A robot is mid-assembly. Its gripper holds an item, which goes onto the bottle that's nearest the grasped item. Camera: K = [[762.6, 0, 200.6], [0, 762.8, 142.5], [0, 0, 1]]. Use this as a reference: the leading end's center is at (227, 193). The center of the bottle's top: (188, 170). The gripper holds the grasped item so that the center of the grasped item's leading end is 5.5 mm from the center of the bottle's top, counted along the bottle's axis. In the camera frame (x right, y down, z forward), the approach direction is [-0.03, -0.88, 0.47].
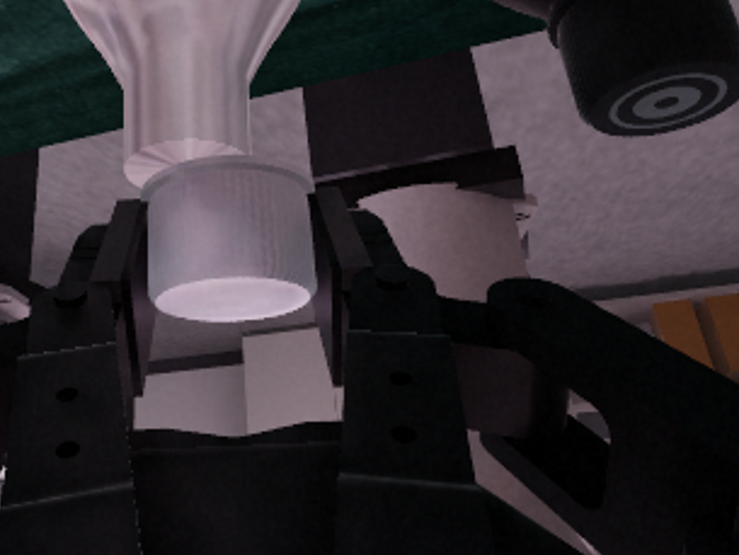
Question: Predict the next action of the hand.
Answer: Shift the item 7.8 mm to the left. Then slide it straight on.

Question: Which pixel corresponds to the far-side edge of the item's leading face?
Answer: (226, 225)

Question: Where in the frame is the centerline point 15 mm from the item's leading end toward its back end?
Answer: (230, 265)

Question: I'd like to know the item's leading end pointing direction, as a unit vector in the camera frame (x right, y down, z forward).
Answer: [-0.03, -0.88, 0.46]

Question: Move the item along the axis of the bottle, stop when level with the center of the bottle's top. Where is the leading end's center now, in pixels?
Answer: (226, 168)

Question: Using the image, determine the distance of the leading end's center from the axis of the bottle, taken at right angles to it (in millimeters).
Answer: 7.8
